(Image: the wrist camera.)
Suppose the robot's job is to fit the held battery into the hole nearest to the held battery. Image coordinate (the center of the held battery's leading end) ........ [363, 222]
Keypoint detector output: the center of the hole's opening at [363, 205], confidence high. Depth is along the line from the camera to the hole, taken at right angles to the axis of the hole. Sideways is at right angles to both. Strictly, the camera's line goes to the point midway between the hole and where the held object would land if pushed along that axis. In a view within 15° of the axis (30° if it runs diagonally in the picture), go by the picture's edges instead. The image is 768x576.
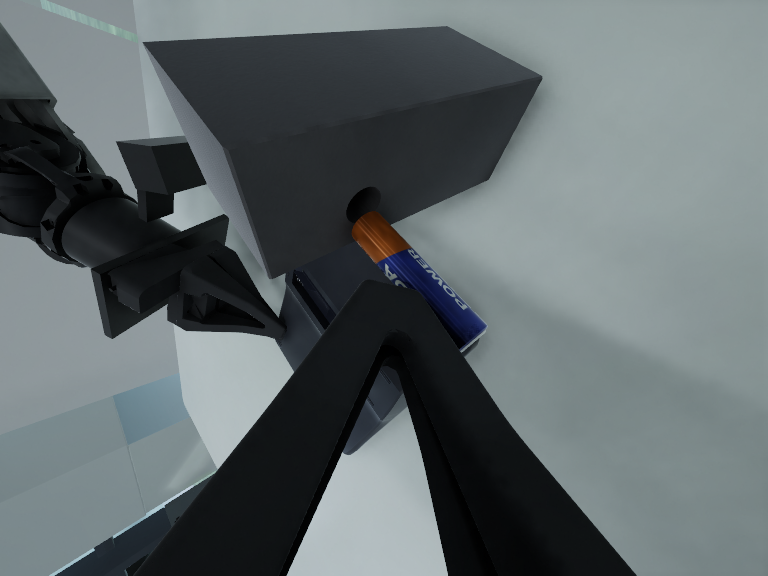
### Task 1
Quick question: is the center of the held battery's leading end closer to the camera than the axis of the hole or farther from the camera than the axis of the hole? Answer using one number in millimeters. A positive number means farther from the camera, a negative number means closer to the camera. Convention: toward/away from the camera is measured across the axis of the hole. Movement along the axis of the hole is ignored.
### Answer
+5.6
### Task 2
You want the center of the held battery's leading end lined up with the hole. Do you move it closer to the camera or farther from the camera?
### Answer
closer
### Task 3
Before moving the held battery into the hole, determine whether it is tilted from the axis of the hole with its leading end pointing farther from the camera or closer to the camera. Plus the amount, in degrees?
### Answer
0°
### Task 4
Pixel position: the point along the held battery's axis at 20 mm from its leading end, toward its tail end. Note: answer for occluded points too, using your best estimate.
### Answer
[407, 270]
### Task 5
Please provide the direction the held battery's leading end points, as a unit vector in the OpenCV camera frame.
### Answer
[-0.61, -0.71, 0.35]
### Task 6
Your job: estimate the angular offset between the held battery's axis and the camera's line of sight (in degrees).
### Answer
57
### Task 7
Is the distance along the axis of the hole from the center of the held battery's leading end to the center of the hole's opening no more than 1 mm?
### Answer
yes
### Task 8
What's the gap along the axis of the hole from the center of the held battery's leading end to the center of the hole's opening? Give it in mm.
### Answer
0.0 mm
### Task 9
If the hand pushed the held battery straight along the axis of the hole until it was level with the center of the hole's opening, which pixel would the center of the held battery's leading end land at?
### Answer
[363, 222]
